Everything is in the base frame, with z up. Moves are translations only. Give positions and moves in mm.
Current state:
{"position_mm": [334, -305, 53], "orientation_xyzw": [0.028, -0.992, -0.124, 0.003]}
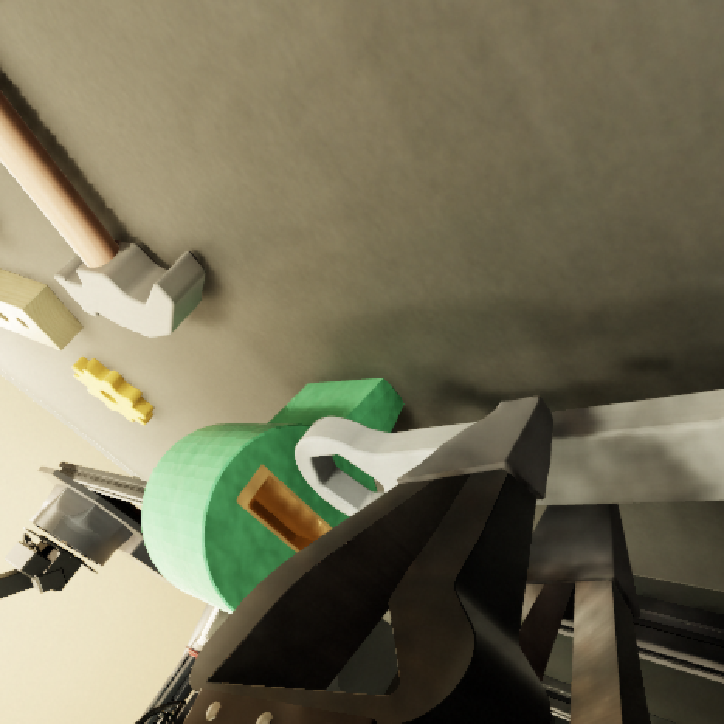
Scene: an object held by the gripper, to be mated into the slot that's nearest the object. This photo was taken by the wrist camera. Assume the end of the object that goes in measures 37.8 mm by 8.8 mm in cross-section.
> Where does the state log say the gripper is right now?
[334, -305, 53]
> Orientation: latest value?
[0.028, -0.992, -0.124, 0.003]
